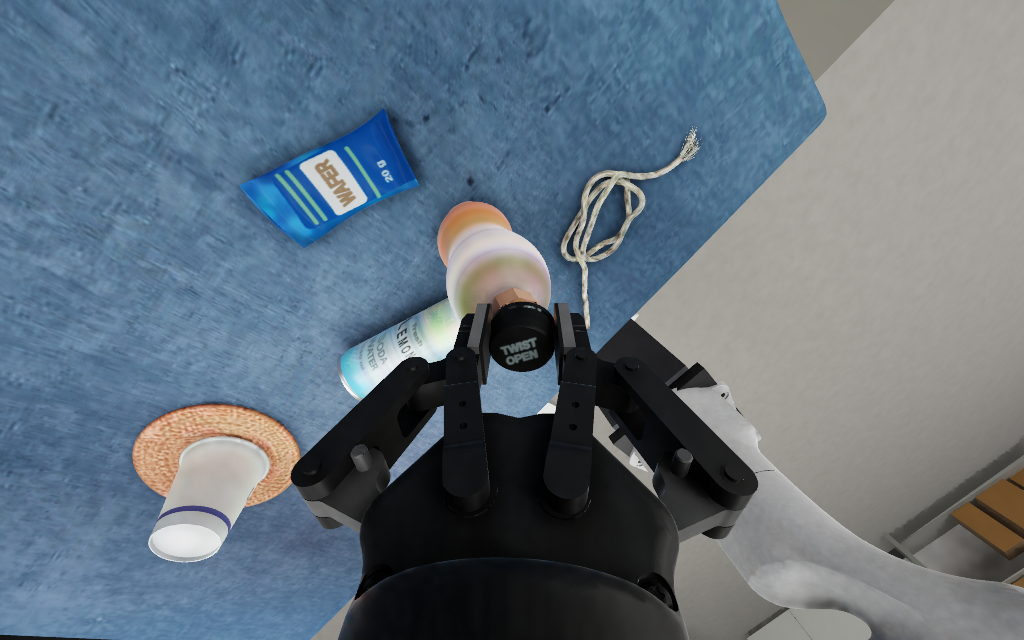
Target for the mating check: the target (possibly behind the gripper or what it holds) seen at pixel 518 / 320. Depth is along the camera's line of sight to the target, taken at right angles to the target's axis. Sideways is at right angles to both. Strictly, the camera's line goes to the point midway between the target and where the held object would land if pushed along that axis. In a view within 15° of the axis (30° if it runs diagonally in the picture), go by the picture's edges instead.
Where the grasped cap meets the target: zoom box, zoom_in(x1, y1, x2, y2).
zoom_in(450, 270, 550, 370)
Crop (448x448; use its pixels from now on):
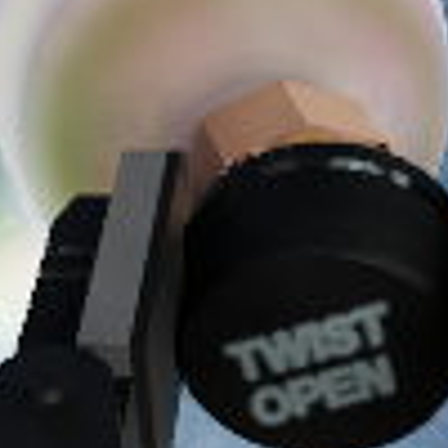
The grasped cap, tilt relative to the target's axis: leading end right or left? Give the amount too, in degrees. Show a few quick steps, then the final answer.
Leading end at (326, 258)
10 mm back along its center line: (324, 317)
If it were straight, that would be at (350, 301)
The difference has a component of 30.5 px left
At about 9.26 px/mm, that's 30.5 / 9.26 = 3.3 mm
Its back end leans asin(3.3 / 10) = 19° that way, so its leading end points right
Final answer: Right, 19 deg
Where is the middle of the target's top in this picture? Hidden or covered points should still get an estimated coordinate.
(308, 228)
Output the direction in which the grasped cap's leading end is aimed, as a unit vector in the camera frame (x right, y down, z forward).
[0.04, -0.63, 0.78]
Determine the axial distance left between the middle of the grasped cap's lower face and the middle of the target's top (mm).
8.7 mm
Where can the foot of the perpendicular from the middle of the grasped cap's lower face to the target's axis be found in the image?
(327, 263)
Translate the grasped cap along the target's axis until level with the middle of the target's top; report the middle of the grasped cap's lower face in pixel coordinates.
(307, 223)
